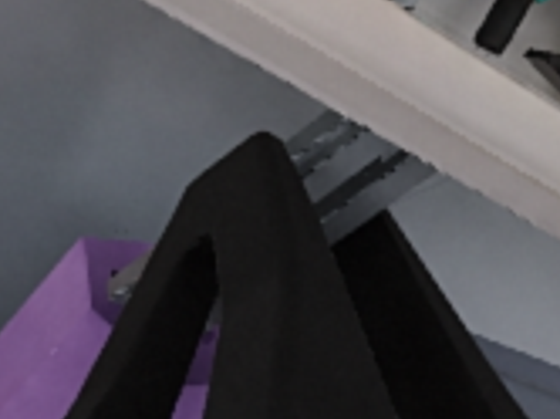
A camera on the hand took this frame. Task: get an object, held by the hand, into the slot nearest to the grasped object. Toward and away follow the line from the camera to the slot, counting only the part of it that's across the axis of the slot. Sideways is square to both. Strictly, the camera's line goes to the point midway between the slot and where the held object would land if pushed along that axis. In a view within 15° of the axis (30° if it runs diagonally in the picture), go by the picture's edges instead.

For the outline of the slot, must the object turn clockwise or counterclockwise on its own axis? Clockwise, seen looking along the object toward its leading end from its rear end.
Clockwise
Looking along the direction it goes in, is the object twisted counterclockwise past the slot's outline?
Yes.
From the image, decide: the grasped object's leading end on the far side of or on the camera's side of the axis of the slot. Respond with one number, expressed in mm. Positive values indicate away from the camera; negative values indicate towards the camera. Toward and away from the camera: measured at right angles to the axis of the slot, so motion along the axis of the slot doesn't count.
-4.7
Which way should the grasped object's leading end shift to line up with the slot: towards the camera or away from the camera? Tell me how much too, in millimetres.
4.7 mm away
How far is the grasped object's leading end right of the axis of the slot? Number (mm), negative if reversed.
-0.7
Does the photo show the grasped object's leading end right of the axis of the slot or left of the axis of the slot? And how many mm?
0.7 mm left
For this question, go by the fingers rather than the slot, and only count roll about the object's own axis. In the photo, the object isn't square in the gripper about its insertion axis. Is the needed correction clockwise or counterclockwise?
Clockwise
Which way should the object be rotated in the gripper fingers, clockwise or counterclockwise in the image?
Clockwise
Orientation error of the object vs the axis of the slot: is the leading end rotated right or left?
Left
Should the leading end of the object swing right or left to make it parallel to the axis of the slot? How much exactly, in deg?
9° right
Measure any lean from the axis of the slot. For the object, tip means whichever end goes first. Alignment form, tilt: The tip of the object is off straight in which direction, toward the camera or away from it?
The tip is off straight by 12° away from the camera.
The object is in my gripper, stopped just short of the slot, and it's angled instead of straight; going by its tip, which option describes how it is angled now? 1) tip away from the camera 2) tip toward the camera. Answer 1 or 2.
1
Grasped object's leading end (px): [156, 312]
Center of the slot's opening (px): [165, 309]
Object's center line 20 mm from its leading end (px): [256, 238]
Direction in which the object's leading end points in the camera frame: [-0.64, 0.52, 0.56]
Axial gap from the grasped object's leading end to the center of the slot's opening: 1.3 mm
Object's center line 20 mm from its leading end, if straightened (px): [250, 207]
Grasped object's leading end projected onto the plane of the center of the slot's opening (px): [149, 318]
